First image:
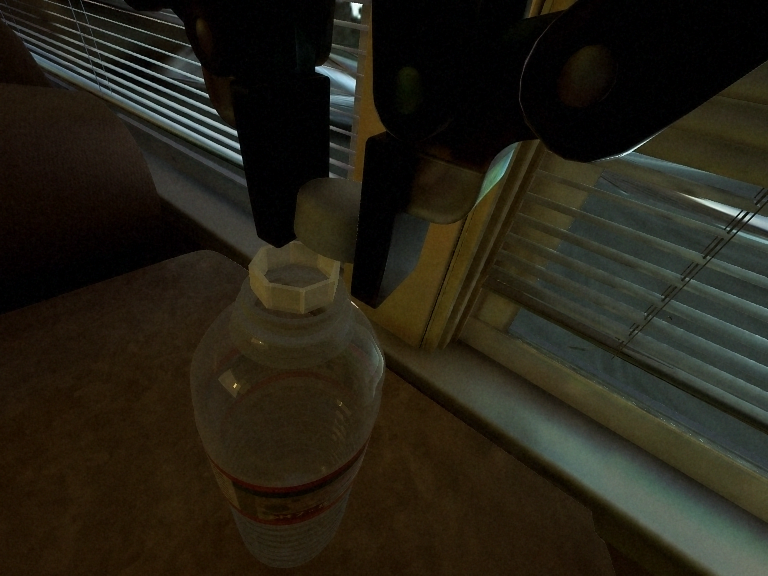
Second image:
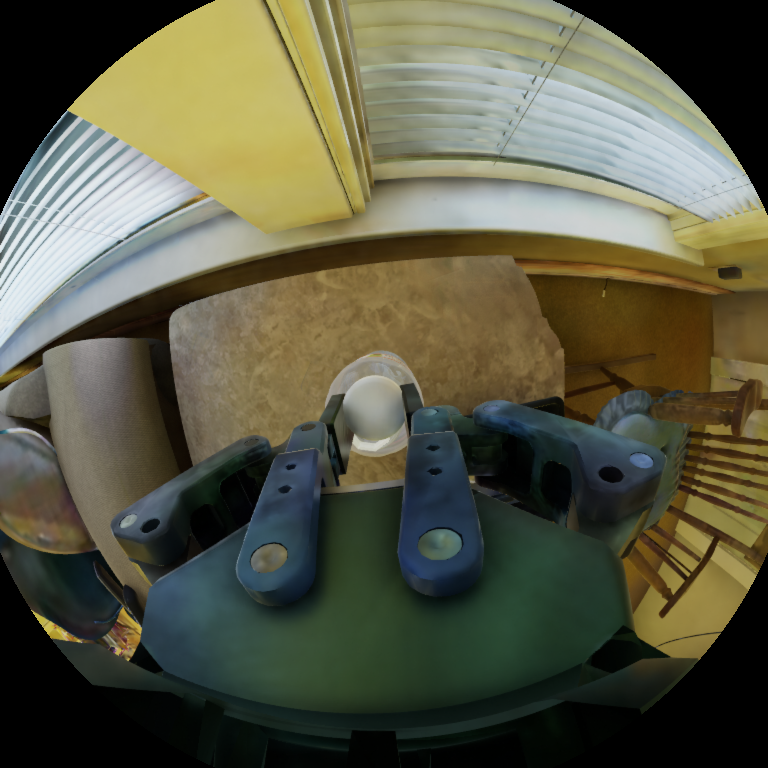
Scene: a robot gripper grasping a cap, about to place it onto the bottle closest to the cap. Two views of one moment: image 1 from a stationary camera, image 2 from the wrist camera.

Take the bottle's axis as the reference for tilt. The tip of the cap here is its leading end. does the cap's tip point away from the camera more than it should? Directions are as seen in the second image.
yes
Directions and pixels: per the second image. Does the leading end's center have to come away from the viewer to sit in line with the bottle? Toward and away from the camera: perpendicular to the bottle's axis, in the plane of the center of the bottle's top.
Yes
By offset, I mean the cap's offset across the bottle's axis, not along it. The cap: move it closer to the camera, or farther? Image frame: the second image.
Farther
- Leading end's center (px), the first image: [347, 235]
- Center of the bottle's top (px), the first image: [296, 263]
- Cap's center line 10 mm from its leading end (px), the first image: [354, 200]
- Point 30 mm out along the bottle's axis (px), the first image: [297, 139]
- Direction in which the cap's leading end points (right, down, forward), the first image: [-0.25, 0.78, 0.58]
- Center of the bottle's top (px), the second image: [368, 430]
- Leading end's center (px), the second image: [375, 406]
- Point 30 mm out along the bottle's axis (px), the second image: [362, 454]
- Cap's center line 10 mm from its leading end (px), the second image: [374, 410]
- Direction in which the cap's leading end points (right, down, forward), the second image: [0.00, -0.09, 1.00]
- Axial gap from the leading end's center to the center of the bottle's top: 6.1 mm
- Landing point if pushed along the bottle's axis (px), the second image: [376, 403]
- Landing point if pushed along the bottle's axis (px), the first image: [345, 254]
